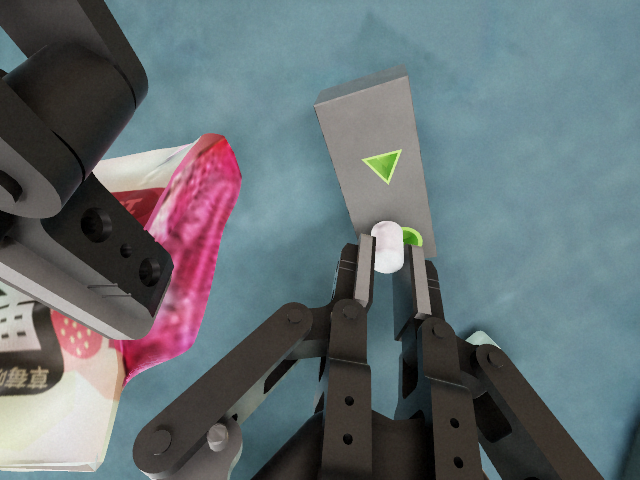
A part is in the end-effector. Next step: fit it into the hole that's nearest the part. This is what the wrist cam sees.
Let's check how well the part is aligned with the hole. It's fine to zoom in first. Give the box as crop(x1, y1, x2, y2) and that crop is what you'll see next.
crop(330, 170, 450, 290)
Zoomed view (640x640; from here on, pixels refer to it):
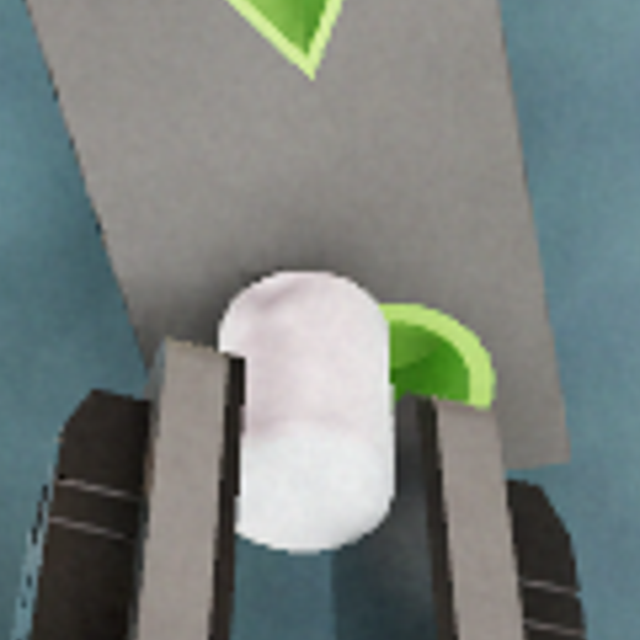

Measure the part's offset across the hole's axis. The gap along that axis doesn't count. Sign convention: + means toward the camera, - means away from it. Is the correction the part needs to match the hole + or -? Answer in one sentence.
The correction is -.

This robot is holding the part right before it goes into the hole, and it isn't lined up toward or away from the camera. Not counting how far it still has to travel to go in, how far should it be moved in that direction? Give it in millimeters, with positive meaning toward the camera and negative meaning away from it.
-9 mm

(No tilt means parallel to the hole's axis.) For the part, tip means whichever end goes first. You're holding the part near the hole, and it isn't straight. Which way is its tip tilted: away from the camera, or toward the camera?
toward
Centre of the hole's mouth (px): (384, 388)
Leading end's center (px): (303, 329)
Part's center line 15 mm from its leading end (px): (301, 444)
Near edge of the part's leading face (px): (297, 265)
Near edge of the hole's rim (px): (380, 321)
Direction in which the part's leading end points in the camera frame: [0.16, -0.67, 0.73]
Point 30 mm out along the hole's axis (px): (407, 620)
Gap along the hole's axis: 2 mm
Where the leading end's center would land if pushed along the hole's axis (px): (302, 316)
